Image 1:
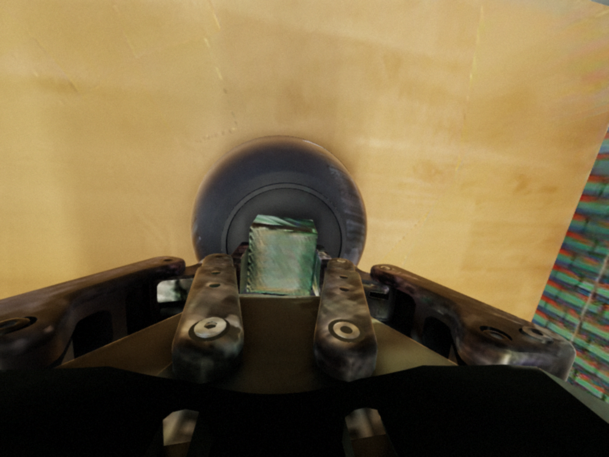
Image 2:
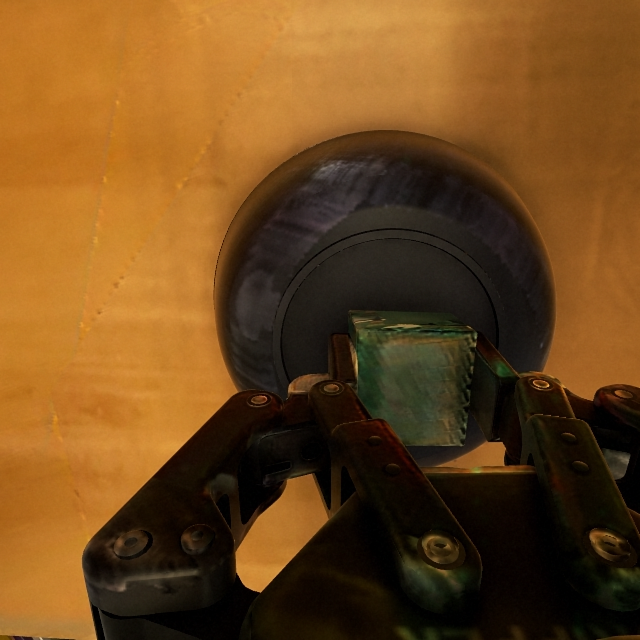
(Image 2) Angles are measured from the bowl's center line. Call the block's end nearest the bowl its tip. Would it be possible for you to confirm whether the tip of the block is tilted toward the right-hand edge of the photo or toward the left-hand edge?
It is tilted toward the left-hand edge.
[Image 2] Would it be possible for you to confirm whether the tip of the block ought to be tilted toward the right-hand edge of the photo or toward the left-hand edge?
It ought to be tilted toward the right-hand edge.
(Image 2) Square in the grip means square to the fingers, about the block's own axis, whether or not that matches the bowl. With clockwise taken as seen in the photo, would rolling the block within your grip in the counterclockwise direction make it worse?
No
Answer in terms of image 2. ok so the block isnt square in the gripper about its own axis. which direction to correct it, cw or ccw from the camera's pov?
ccw
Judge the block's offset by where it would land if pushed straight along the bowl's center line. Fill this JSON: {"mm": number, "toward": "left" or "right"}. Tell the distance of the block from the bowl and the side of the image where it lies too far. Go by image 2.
{"mm": 3.0, "toward": "right"}
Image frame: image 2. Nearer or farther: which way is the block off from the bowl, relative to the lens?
Farther
